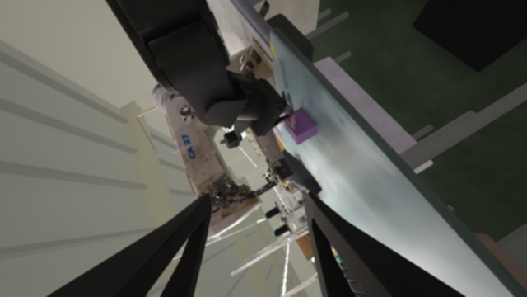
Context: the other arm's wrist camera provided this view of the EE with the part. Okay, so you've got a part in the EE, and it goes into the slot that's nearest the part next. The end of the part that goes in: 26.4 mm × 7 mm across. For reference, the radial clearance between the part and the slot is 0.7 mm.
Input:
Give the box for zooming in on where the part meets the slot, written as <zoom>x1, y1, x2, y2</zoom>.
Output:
<zoom>230, 60, 330, 160</zoom>
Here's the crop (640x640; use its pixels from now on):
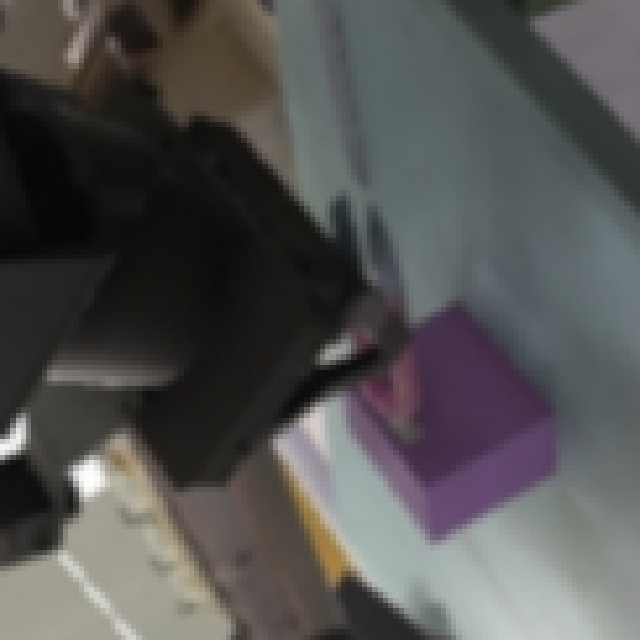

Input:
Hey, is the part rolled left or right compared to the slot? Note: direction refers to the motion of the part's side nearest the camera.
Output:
Right

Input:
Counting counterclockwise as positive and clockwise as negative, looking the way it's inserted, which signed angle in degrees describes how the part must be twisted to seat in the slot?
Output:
-14°

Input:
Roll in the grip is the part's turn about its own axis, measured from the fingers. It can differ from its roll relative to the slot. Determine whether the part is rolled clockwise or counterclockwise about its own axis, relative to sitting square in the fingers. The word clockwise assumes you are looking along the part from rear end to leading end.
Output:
Counterclockwise

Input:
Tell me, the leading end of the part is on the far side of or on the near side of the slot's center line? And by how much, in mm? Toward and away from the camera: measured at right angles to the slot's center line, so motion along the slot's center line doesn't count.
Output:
Can't tell exactly from this view: probably between 2.0 mm to the near side and 8.0 mm to the far side. I'd look again from closer, or from another side.

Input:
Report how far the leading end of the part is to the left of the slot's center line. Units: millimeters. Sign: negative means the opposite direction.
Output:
-0.3

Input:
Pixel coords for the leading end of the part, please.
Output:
(391, 409)

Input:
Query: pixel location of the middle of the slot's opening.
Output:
(391, 412)

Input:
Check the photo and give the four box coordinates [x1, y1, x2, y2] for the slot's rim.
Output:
[363, 382, 420, 443]

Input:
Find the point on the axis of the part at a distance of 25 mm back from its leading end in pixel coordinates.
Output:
(383, 368)

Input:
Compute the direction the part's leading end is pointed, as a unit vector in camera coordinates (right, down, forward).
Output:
[0.25, 0.46, 0.85]

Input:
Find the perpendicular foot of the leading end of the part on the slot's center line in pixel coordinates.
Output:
(391, 410)

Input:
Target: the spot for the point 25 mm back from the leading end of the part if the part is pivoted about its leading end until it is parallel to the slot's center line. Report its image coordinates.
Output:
(384, 368)

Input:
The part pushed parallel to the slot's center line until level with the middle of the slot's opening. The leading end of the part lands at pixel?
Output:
(392, 411)
